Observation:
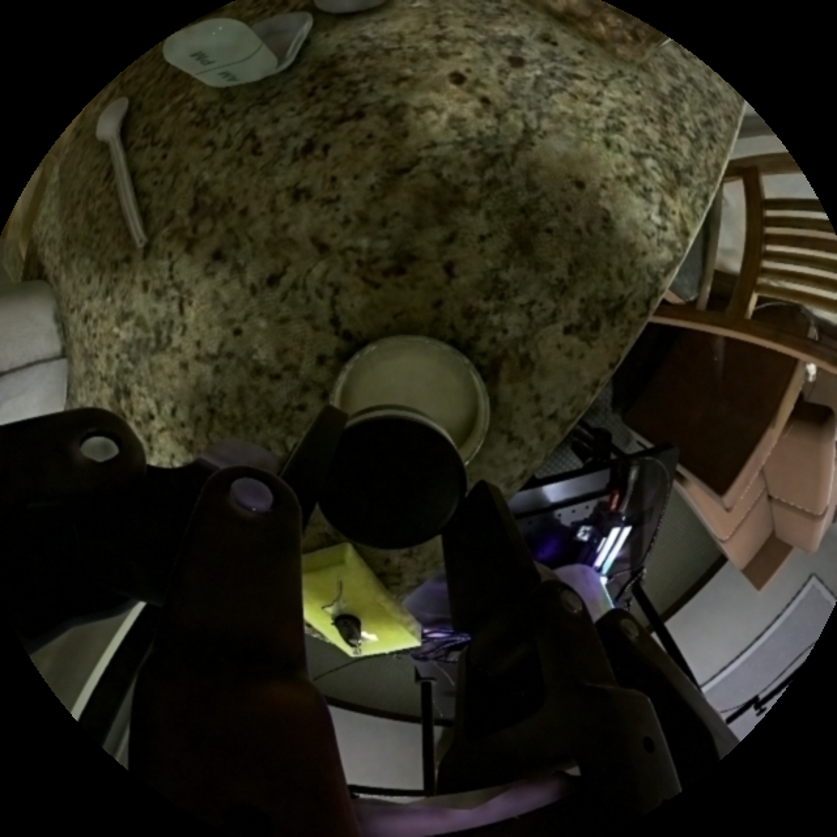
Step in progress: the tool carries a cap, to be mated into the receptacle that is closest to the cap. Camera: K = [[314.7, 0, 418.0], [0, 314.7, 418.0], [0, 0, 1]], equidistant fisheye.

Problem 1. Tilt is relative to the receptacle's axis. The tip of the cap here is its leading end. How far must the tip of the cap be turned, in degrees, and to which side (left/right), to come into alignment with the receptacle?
5.6 degrees, right

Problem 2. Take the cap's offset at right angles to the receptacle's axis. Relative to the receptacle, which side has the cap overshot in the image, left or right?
Left

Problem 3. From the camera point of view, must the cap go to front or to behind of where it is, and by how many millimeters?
To behind, 2.8 mm

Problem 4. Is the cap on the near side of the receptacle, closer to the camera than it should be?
Yes
